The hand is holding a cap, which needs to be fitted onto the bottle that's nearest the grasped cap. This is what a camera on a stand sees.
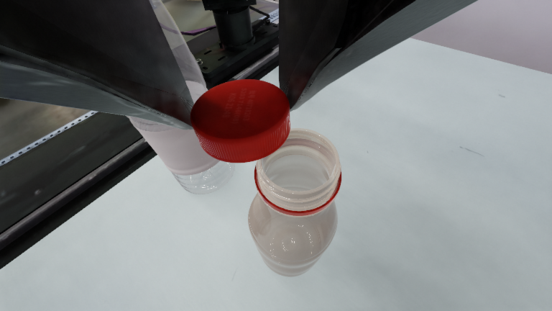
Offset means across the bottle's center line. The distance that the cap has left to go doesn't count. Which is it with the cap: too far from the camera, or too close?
Too far from the camera, 14.7 mm.

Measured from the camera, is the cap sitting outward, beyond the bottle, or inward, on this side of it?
Outward
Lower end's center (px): [244, 127]
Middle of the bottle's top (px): [298, 157]
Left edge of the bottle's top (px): [257, 161]
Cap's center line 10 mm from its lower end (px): [240, 108]
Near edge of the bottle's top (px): [305, 194]
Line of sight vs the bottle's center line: 36 deg
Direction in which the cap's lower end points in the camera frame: [0.05, 0.64, 0.77]
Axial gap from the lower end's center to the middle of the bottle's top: 6.2 mm
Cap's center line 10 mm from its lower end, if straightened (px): [240, 109]
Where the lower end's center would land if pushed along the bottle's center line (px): [246, 136]
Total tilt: 4 deg
